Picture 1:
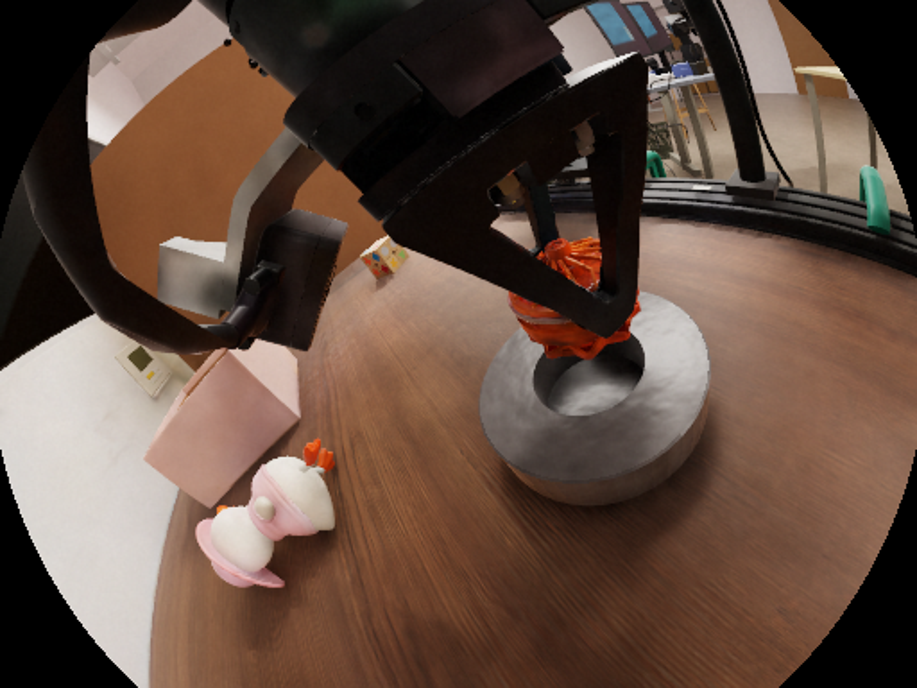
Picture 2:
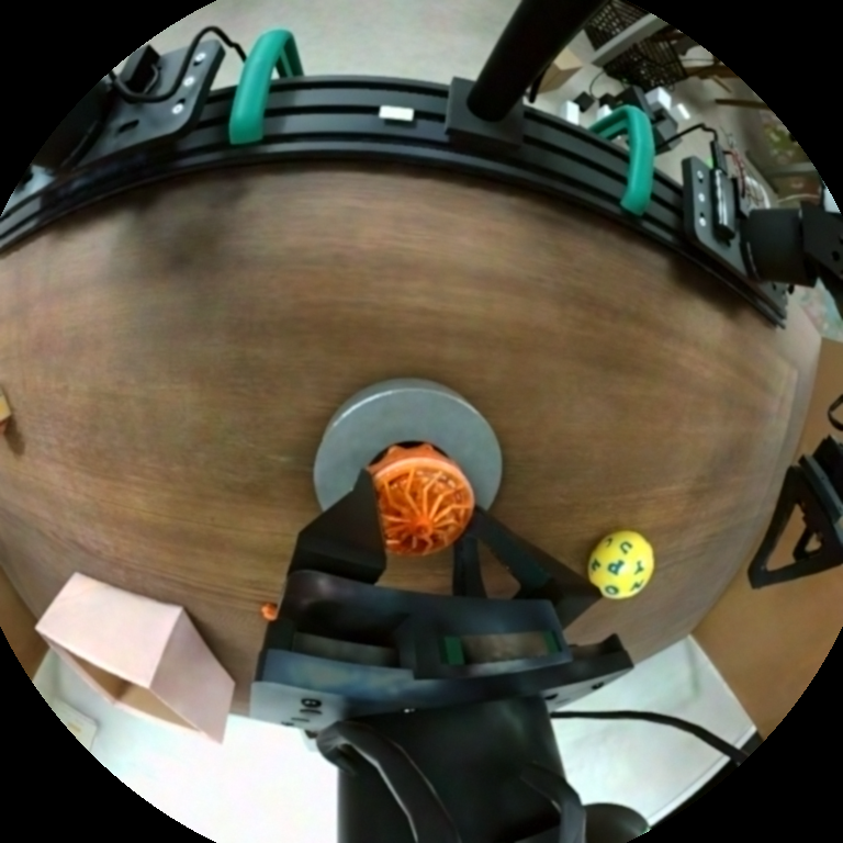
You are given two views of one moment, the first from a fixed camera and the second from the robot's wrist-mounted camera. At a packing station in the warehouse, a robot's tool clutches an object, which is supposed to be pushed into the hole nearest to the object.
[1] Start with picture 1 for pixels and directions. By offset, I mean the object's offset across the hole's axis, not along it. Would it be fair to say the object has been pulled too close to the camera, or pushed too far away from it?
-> pushed

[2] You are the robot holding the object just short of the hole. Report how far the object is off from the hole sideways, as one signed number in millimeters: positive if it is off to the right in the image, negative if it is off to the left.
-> +5.8 mm

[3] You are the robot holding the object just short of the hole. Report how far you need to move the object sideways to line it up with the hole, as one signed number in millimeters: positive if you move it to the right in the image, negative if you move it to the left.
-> -5.8 mm
